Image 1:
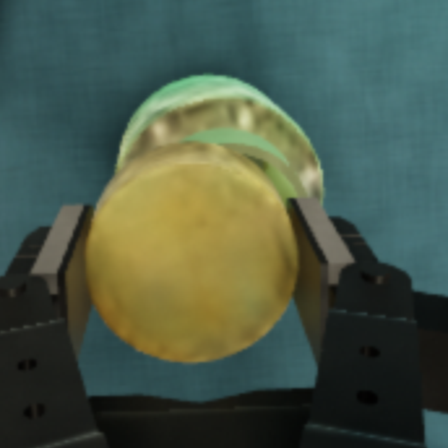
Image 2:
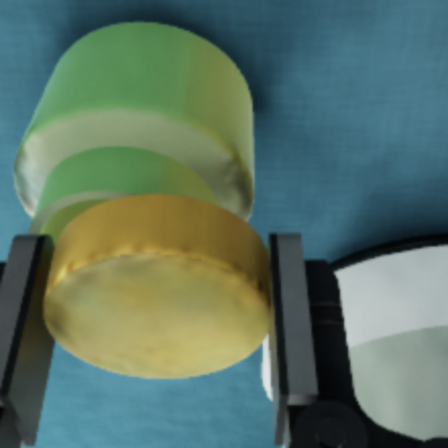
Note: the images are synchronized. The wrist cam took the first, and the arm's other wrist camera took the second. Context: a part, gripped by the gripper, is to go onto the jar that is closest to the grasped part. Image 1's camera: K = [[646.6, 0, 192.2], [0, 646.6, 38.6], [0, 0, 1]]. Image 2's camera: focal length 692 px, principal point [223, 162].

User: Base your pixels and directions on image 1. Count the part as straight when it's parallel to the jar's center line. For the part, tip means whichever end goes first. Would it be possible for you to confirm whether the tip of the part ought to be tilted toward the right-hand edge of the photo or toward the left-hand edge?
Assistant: It ought to be tilted toward the left-hand edge.
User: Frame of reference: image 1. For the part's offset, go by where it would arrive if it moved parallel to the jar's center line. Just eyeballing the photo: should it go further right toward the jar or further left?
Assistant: It should go further right.
